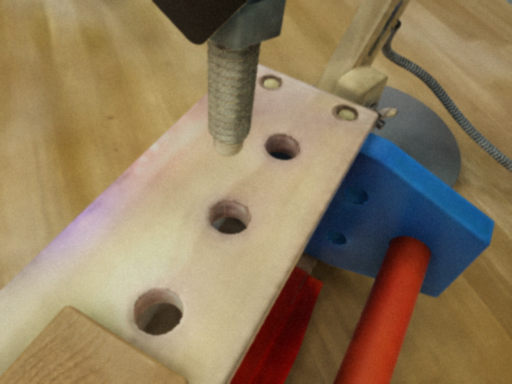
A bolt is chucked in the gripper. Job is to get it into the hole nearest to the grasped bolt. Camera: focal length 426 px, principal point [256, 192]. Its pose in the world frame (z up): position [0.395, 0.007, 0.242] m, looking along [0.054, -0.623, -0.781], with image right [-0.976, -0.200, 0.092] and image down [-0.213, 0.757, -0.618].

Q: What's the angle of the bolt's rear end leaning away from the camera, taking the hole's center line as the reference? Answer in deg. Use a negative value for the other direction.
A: -6
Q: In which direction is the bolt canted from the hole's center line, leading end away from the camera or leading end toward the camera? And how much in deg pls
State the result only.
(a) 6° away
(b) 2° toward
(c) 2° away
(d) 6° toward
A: a
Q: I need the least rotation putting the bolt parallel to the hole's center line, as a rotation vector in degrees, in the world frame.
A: [6, 1, 0]
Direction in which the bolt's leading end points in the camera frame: [-0.09, 0.53, 0.84]
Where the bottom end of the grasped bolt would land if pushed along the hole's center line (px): [224, 215]
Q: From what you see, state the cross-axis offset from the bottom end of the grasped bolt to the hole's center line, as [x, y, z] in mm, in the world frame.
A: [-2.1, 0.0, 0.0]
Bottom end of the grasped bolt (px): [228, 145]
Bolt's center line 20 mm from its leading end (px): [231, 94]
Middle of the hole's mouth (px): [230, 216]
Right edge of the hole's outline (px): [250, 217]
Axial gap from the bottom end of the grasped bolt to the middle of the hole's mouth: 34.1 mm
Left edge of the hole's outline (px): [209, 215]
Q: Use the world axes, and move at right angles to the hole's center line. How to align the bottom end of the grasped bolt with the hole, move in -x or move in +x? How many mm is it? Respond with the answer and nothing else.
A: 2.1 mm -x
